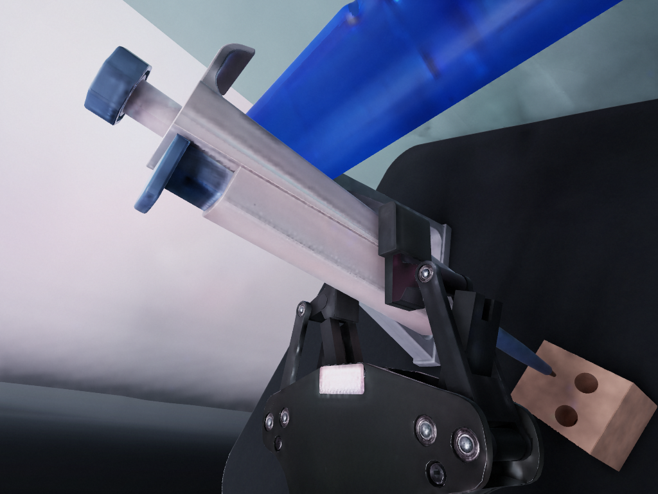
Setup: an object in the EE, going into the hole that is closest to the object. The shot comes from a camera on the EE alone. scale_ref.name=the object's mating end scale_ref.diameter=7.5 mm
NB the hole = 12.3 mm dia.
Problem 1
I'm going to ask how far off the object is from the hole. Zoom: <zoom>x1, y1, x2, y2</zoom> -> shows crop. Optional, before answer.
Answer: <zoom>520, 310, 630, 420</zoom>
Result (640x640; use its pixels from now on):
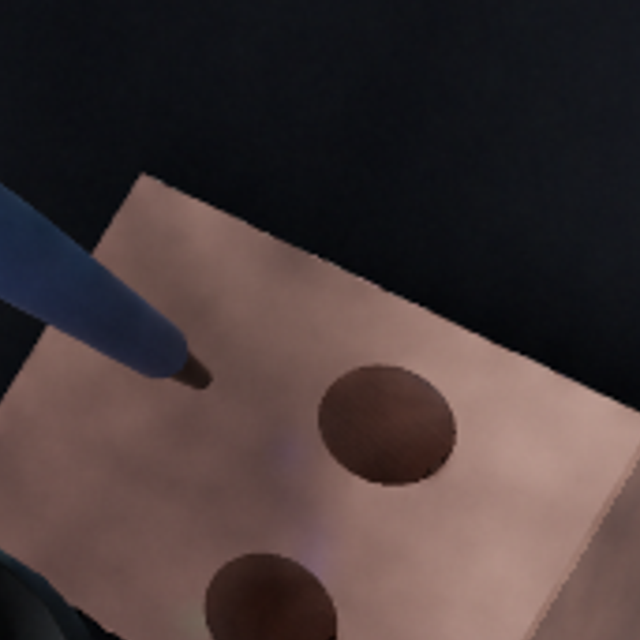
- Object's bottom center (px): (197, 376)
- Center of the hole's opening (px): (385, 424)
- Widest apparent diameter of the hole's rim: 140 px
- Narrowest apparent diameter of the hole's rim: 118 px
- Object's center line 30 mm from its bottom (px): (48, 275)
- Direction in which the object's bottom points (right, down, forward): [0.74, 0.47, 0.47]
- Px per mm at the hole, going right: 10.6
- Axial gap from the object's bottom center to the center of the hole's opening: 30 mm
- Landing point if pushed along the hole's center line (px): (323, 472)
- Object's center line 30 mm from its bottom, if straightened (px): (52, 265)

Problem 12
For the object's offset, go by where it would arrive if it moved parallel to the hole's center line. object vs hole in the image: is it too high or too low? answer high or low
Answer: low

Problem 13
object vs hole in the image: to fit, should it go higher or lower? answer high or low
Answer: high
